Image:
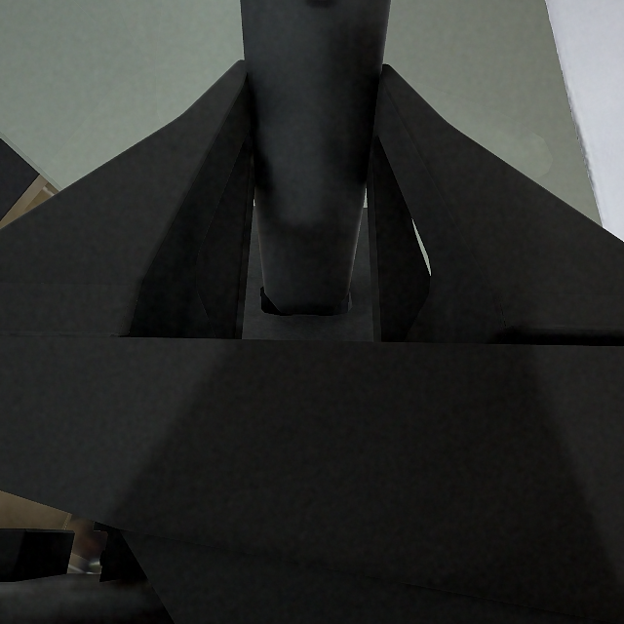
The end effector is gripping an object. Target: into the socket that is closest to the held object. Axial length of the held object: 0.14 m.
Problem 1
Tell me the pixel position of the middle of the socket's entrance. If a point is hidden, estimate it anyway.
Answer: [305, 297]
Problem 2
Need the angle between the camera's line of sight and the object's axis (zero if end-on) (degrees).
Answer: 43.7
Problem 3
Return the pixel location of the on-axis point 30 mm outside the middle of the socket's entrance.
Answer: [306, 211]
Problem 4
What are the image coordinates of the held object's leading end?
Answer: [305, 302]
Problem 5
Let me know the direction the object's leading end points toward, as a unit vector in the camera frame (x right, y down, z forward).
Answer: [-0.03, 0.68, 0.74]
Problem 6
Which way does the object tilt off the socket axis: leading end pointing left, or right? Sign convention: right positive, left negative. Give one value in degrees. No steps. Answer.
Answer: -0.6
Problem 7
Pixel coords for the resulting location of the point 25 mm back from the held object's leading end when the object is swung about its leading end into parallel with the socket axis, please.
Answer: [307, 229]
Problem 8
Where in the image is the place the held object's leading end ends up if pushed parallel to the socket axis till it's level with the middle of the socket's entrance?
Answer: [305, 308]
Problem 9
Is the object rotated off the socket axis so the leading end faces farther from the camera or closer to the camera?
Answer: farther
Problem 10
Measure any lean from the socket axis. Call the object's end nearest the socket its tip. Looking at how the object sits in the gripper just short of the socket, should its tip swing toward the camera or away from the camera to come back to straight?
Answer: Its tip should swing 10.5° toward the camera.
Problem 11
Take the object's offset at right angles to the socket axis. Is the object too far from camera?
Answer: No
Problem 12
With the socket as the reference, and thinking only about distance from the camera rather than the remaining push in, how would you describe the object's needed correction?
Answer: Further from the camera
